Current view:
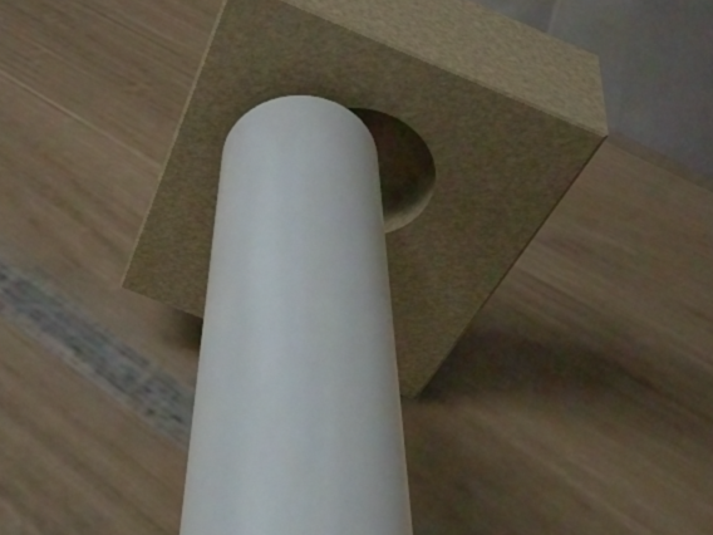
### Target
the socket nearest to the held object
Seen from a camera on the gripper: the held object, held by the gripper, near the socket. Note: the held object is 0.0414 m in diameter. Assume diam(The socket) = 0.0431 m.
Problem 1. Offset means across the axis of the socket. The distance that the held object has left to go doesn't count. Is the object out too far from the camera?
No
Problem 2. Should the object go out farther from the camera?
Yes
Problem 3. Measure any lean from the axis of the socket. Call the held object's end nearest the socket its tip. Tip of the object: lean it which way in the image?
Right
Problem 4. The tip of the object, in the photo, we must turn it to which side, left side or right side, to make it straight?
right
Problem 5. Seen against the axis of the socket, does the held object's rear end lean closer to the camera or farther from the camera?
Closer
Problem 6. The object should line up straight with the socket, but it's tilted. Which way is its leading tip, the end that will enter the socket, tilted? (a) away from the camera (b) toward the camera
a
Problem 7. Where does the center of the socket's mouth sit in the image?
(357, 174)
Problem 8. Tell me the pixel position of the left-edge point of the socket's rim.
(282, 158)
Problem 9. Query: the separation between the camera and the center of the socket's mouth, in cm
29.4 cm
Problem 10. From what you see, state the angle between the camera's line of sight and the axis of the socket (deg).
35
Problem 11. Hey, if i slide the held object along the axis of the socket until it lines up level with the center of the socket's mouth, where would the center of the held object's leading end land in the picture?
(304, 140)
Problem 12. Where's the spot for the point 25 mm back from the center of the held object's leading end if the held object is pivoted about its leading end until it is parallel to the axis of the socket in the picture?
(284, 216)
